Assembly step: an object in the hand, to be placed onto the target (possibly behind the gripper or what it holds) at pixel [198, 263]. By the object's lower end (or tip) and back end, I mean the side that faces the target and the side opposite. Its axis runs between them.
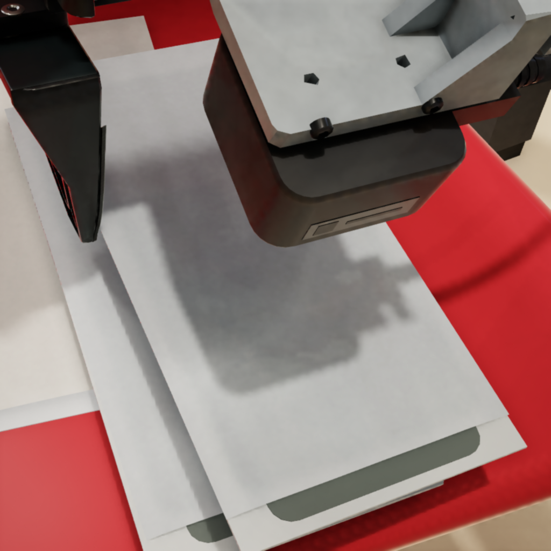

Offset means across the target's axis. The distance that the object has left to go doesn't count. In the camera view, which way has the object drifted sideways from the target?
To the right

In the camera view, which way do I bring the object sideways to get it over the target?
To the left

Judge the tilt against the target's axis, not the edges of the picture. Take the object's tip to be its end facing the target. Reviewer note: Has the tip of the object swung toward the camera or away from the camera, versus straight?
The tip has swung 2° toward the camera.

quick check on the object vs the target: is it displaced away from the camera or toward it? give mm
toward the camera, 4 mm

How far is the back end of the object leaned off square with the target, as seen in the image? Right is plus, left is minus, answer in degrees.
4°

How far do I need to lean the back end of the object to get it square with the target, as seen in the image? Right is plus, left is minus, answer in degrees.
-4°

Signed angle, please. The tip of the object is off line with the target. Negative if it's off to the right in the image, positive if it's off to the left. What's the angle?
4°

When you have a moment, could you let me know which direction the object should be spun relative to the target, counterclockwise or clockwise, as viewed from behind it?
Clockwise

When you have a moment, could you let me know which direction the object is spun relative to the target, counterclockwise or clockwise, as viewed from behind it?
Counterclockwise

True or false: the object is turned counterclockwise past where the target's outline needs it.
True
